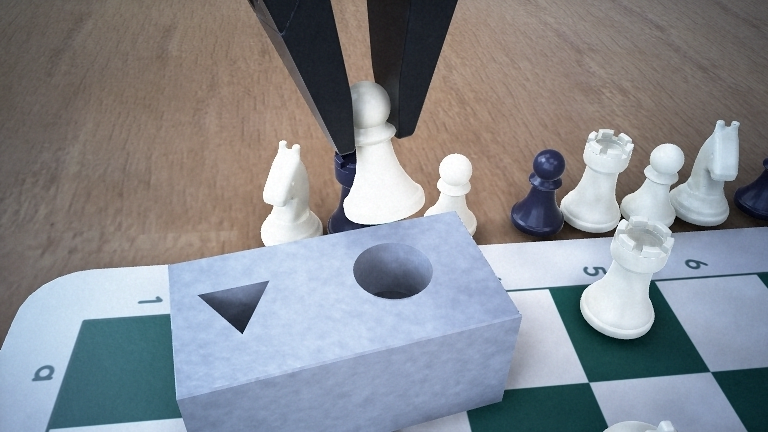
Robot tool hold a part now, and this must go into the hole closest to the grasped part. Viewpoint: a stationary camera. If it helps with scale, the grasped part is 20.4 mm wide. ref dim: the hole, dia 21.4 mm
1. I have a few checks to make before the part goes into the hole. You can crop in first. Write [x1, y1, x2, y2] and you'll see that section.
[250, 10, 550, 310]
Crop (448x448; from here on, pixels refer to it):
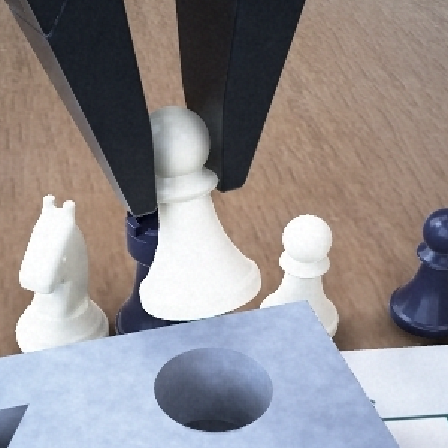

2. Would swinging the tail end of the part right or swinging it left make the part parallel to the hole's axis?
Right

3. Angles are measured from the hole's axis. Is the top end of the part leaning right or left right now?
Left

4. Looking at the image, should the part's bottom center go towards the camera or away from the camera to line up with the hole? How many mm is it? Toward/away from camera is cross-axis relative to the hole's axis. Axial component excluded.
Towards, 2.7 mm

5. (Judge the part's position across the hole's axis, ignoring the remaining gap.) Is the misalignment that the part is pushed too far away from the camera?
Yes

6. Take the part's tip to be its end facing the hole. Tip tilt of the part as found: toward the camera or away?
As found, the tip is tilted 16° toward the camera.
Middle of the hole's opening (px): (213, 387)
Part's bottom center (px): (202, 296)
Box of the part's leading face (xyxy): [143, 272, 262, 324]
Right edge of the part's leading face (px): (262, 287)
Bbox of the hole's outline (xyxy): [154, 347, 272, 431]
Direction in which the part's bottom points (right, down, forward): [0.17, 0.90, 0.40]
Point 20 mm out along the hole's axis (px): (217, 301)
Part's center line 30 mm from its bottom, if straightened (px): (206, 140)
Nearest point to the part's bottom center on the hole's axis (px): (216, 307)
